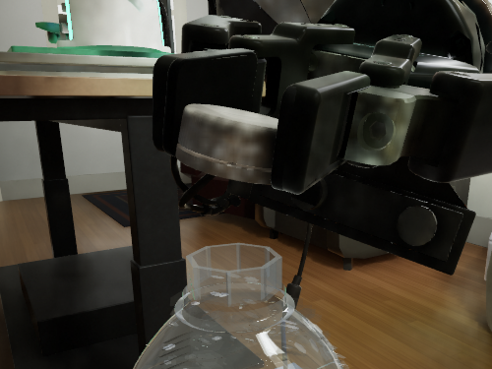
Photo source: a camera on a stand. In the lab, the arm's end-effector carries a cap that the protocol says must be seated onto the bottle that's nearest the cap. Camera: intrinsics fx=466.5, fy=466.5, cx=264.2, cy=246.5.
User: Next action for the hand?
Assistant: Tilt the cap's back end 12 degrees left and 5 degrees away from the camera, pivoting on its lower end. Shift the cap 5 mm towards the camera. Then guide it straight on.
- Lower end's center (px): [235, 166]
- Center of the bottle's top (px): [233, 256]
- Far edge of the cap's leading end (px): [235, 155]
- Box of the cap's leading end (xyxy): [175, 150, 293, 185]
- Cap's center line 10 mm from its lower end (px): [243, 124]
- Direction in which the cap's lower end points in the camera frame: [-0.21, 0.91, 0.35]

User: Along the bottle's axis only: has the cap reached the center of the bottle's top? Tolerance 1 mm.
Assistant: No
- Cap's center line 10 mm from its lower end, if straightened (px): [234, 123]
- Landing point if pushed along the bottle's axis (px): [237, 250]
